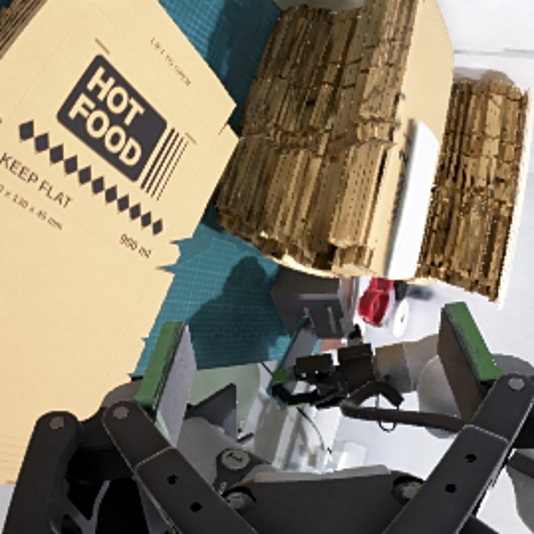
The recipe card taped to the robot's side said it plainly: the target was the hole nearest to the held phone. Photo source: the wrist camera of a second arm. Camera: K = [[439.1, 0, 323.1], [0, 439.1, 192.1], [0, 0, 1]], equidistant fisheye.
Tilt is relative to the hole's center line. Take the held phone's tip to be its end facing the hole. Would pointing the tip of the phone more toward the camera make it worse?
Yes
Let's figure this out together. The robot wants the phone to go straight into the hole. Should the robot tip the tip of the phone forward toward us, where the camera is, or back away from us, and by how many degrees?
Back away from us, 5.3 degrees.
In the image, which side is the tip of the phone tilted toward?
Right
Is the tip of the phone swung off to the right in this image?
Yes.
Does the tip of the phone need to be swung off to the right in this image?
No.
